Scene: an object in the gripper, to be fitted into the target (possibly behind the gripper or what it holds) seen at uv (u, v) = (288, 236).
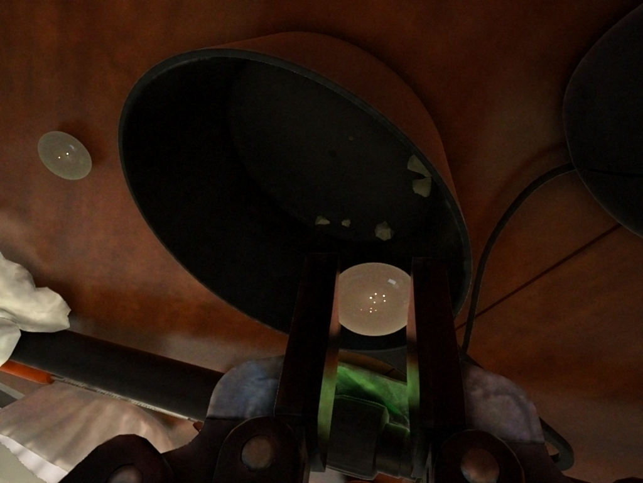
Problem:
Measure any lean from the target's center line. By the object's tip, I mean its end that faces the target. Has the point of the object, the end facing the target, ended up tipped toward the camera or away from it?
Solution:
Away from it
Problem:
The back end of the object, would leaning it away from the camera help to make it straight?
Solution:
Yes
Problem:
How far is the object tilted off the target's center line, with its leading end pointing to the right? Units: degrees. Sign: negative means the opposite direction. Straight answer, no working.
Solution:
-11
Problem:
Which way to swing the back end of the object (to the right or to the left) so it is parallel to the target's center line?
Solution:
Left
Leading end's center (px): (374, 285)
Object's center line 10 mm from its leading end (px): (373, 320)
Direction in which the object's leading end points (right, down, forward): [0.10, -0.67, 0.74]
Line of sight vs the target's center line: 48°
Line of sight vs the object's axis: 47°
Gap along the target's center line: 0.62 cm
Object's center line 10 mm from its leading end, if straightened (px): (363, 319)
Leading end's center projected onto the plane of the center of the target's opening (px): (379, 267)
